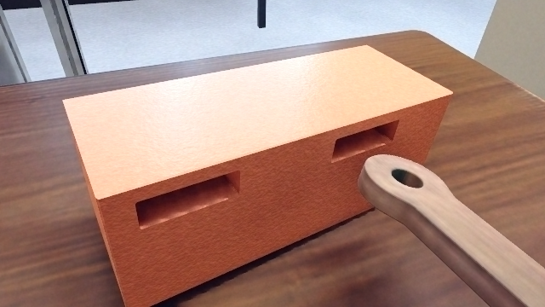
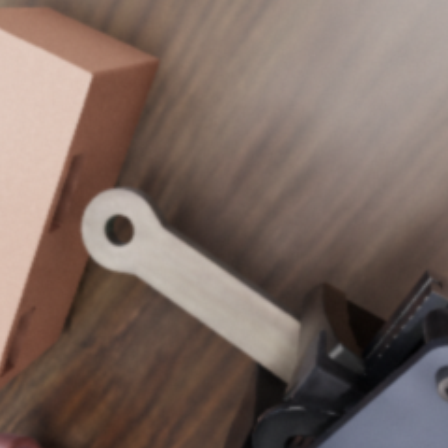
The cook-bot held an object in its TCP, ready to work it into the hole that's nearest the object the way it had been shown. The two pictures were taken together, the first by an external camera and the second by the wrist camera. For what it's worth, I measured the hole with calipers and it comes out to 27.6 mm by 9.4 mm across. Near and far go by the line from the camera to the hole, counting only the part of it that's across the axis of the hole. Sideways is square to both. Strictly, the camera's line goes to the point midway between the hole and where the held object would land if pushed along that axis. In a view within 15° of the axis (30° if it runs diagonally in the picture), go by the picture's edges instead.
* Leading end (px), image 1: [375, 163]
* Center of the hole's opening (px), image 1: [366, 140]
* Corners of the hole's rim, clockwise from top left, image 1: [336, 139], [399, 119], [392, 141], [330, 163]
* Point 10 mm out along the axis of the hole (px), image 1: [388, 157]
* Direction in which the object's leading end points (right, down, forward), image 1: [-0.45, -0.53, 0.72]
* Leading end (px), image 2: [91, 206]
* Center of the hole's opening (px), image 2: [67, 192]
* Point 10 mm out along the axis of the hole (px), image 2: [94, 207]
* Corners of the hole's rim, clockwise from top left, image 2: [73, 156], [88, 150], [62, 225], [47, 234]
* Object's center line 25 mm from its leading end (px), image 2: [156, 252]
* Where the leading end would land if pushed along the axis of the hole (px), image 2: [71, 195]
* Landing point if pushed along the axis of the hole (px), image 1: [359, 150]
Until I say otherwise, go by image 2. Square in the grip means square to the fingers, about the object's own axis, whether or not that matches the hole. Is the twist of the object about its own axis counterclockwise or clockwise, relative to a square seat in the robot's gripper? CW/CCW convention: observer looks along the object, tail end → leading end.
Clockwise
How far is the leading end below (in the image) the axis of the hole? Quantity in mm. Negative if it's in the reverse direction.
0.2
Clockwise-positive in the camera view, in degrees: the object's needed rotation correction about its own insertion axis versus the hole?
-11°
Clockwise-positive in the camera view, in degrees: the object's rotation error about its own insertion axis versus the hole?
11°
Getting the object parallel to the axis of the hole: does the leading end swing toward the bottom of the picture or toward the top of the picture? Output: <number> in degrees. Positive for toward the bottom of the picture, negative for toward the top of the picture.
6
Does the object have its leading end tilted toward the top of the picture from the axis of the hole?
Yes
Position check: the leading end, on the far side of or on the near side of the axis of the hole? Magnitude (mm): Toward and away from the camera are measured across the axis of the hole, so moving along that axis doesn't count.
3.9 mm to the far side
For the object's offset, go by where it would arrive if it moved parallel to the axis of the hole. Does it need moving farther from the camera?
No.
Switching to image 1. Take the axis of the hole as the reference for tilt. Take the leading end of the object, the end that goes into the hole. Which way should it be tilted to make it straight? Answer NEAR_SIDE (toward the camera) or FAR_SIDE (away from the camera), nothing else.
NEAR_SIDE
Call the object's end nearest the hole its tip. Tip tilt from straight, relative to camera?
6° away from the camera.
